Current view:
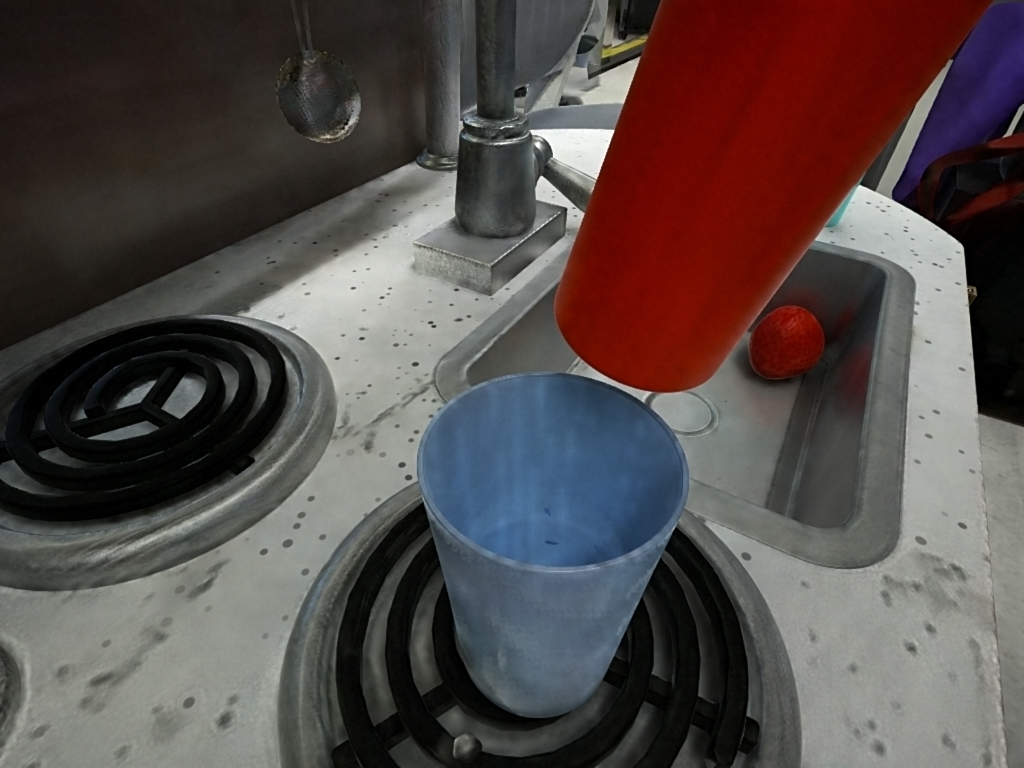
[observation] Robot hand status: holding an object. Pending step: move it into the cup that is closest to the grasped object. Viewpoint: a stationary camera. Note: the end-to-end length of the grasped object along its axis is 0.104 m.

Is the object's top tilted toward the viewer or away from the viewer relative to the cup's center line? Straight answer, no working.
toward
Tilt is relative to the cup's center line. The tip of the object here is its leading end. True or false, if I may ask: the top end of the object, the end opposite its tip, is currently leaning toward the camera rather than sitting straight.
True
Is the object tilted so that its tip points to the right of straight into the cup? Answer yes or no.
no
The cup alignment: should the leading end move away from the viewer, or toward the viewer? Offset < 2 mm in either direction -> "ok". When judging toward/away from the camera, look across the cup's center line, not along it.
toward
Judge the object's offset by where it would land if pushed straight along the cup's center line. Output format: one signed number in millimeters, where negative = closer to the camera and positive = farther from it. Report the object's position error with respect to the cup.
22.5
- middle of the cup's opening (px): (551,454)
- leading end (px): (635,329)
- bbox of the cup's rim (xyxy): [424, 374, 681, 567]
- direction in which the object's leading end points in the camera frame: [-0.22, 0.64, 0.74]
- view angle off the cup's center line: 43°
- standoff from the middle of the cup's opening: 14.2 mm
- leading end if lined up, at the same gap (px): (557,394)
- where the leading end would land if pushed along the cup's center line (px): (624,386)
